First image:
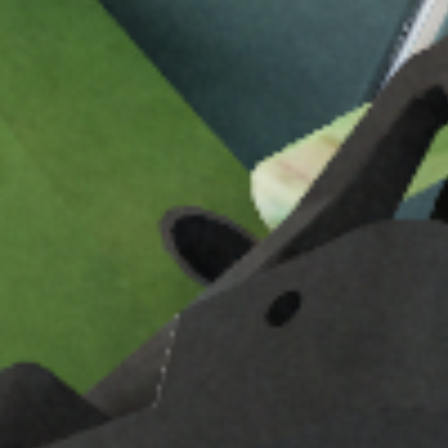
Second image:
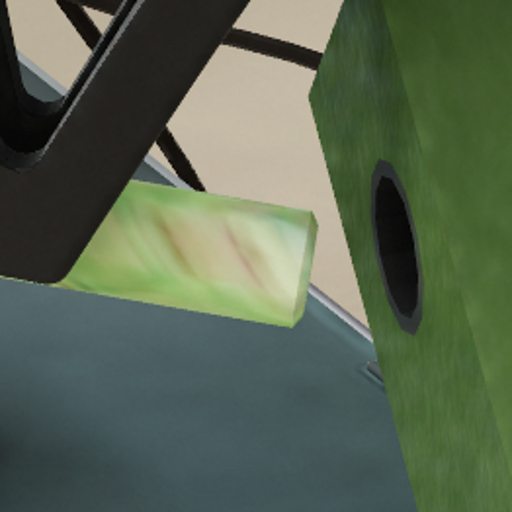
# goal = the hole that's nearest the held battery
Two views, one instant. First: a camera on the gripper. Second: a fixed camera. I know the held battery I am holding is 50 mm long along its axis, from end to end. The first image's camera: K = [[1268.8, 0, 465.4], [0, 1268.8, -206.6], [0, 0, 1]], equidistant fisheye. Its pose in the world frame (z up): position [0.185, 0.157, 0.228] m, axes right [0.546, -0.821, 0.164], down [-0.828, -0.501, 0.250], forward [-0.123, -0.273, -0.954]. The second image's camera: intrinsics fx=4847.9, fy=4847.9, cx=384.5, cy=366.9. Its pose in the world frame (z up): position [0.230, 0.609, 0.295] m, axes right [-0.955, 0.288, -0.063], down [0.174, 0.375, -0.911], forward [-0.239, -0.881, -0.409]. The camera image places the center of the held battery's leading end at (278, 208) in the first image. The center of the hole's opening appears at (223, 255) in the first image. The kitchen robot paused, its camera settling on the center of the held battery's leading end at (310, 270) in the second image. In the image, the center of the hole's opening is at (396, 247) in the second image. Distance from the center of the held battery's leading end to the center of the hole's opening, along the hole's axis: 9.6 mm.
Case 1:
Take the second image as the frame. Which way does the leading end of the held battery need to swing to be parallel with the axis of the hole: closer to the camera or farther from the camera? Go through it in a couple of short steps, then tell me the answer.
If it were straight, the held battery would be seen about 77° from end-on
It's seen about 91° from end-on
Its tail end leans 91 - 77 = 14° farther from the camera, so its leading end points closer to the camera
=> Farther

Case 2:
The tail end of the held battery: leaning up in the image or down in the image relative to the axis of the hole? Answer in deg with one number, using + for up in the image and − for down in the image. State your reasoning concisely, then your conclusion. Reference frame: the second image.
Leading end at (310, 270)
20 mm back along its center line: (142, 241)
If it were straight, that would be at (145, 299)
The difference has a component of 58.2 px up in the image
At about 8.59 px/mm, that's 58.2 / 8.59 = 6.8 mm
Its tail end leans asin(6.8 / 20) = 20° that way, so its leading end points down in the image
=> 20

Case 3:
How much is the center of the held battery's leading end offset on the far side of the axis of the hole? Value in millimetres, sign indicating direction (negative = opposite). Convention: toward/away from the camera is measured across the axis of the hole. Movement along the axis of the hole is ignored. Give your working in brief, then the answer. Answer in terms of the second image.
The second image: leading end at (310, 270), hole at (396, 247)
The first image: leading end at (278, 208), hole at (223, 255)
Let g be the gap along the axis, d the offset away from the second image's camera, and s the offset downward in the second image
s ≈ 1.0 mm
In the second image it looks 10.4 mm out along the axis: 0.97 g + 0.25 d = 10.4
In the first image it looks 2.7 mm across the axis (right is positive): 0.74 d - 0.67 s = 2.7
Solving: g = 9.5 mm, d = 4.6 mm
=> 4.6

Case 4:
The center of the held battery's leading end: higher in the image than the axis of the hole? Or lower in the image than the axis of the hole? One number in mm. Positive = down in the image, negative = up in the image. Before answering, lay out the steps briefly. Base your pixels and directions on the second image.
Leading end at (310, 270), hole at (396, 247)
Gap along the axis ≈ 9.6 mm
Pushed straight in, it lands at (388, 256)
Its miss has a component of 8.4 px down in the image
Scale that way ≈ 8.55 px/mm
Offset = 8.4 / 8.55 = 1.0 mm
=> 1.0
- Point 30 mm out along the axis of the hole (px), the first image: (330, 97)
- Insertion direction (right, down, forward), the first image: [-0.55, 0.83, 0.12]
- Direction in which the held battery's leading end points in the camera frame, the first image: [-0.82, 0.53, 0.22]
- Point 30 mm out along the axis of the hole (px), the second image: (147, 290)
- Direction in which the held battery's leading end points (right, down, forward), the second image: [0.99, 0.17, 0.00]
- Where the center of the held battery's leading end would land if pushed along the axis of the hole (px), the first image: (245, 255)

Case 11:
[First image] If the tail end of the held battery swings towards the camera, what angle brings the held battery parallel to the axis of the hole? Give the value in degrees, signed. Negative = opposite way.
-6

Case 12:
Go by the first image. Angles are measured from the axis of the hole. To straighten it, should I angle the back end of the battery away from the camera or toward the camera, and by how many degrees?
Away from the camera, 6 degrees
